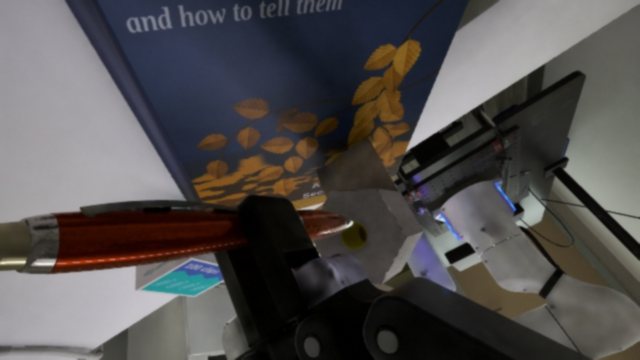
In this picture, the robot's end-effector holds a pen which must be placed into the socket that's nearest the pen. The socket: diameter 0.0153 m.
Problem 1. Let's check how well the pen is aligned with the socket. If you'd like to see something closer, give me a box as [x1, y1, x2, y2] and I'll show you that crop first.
[300, 190, 400, 290]
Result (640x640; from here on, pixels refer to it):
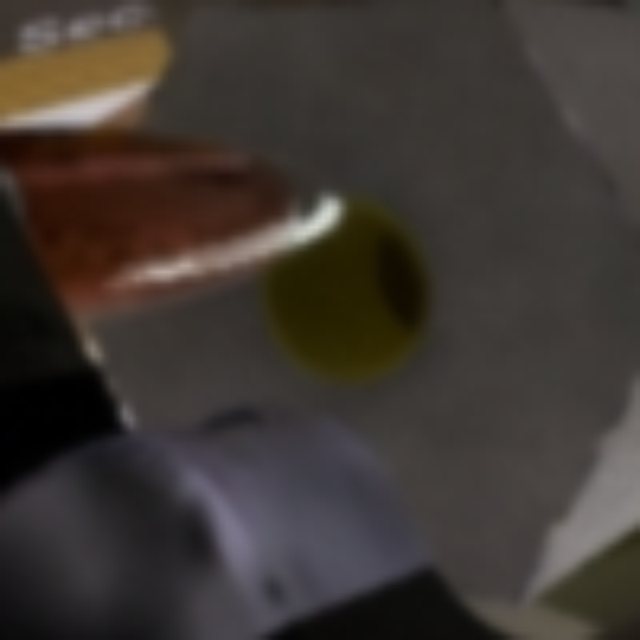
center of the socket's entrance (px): (344, 289)
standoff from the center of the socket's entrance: 14.6 mm
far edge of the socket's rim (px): (270, 301)
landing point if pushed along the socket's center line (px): (390, 197)
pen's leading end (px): (323, 204)
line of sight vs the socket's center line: 25°
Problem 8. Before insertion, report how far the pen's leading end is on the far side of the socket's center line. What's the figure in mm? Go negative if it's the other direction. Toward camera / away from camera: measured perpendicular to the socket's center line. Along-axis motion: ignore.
-6.2
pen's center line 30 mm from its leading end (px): (142, 216)
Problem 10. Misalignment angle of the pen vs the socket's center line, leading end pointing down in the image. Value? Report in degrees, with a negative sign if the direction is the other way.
1
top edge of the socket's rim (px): (329, 206)
